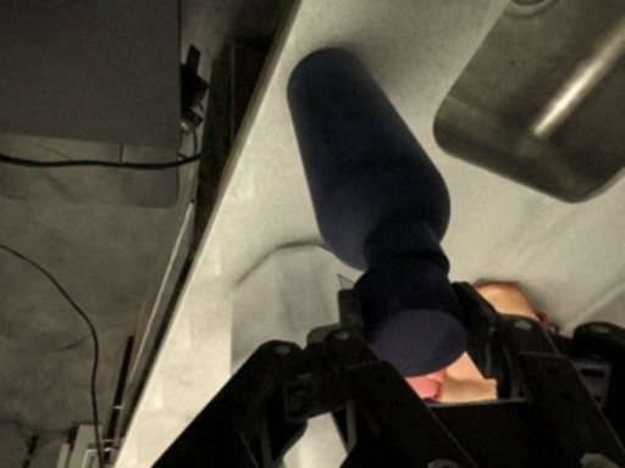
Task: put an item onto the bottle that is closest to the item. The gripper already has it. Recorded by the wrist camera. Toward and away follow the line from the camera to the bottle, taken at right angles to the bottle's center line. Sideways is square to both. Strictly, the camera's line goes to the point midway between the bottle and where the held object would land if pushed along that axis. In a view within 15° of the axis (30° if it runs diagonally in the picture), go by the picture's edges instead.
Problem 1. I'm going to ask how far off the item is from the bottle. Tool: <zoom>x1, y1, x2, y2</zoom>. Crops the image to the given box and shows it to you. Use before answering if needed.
<zoom>270, 220, 470, 420</zoom>
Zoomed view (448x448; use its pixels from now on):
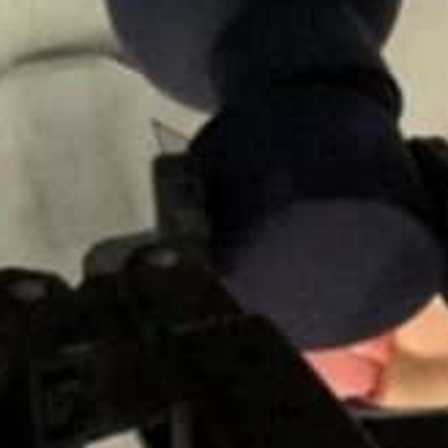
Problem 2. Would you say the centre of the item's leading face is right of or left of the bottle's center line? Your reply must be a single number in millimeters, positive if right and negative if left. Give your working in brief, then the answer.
Leading end at (291, 164), bottle at (316, 126)
Gap along the axis ≈ 11.7 mm
Pushed straight on, it lands at (273, 119)
Its miss has a component of 36.9 px left
Scale that way ≈ 4.99 px/mm
Offset = 36.9 / 4.99 = 7.4 mm
Final answer: -7.4
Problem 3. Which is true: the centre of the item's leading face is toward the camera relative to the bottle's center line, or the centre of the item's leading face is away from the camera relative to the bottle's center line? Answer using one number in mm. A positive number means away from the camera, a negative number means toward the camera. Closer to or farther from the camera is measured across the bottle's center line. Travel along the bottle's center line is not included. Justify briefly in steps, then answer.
Leading end at (291, 164), bottle at (316, 126)
Gap along the axis ≈ 11.7 mm
Pushed straight on, it lands at (273, 119)
Its miss has a component of 21.9 px toward the camera
Scale that way ≈ 3.07 px/mm
Offset = 21.9 / 3.07 = 7.1 mm
Final answer: -7.1
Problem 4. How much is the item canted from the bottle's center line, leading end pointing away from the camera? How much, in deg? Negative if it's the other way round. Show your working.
If it were straight, the item would be seen about 54° from end-on
It's seen about 48° from end-on
Its rear end leans 54 - 48 = 6° toward the camera, so its leading end points away from the camera
Final answer: 6
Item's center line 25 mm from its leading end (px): (318, 272)
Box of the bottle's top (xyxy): [229, 61, 402, 183]
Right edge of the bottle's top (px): (402, 93)
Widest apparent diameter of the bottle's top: 180 px
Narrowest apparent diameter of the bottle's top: 109 px
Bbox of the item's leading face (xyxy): [181, 81, 404, 236]
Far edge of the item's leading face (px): (319, 230)
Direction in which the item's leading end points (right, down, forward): [-0.01, -0.61, 0.79]
